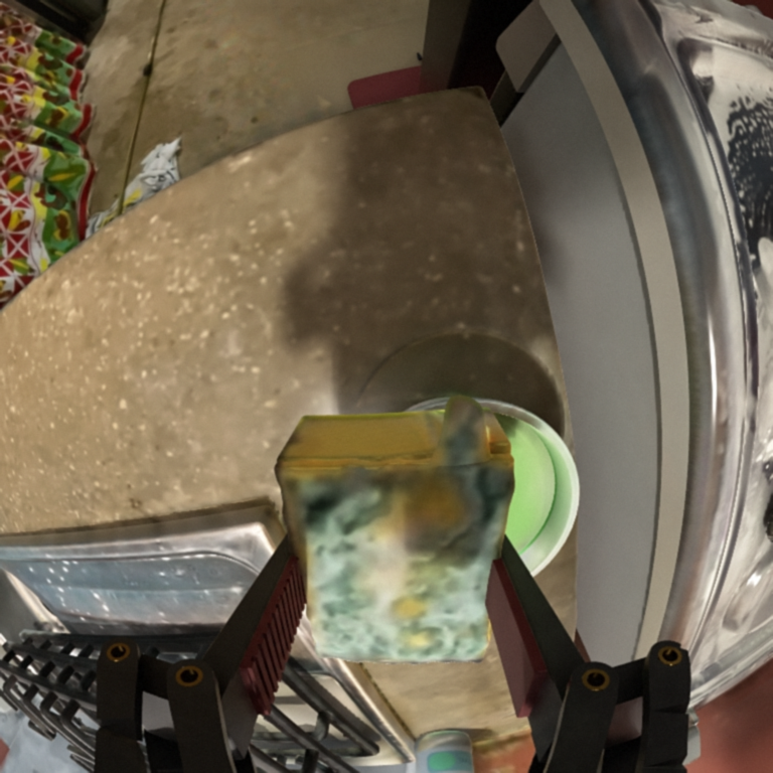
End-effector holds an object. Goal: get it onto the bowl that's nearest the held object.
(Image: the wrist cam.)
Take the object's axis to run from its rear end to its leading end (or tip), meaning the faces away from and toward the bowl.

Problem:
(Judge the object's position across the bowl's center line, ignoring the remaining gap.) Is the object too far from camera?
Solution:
No
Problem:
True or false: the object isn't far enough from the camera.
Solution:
True
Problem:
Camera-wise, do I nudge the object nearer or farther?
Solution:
farther
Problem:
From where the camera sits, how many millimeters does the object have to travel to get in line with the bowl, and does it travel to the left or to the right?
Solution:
26.5 mm, to the right
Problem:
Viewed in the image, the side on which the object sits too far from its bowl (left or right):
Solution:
Left
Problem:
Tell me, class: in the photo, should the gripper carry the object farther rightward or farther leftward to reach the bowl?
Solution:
It should carry it farther rightward.
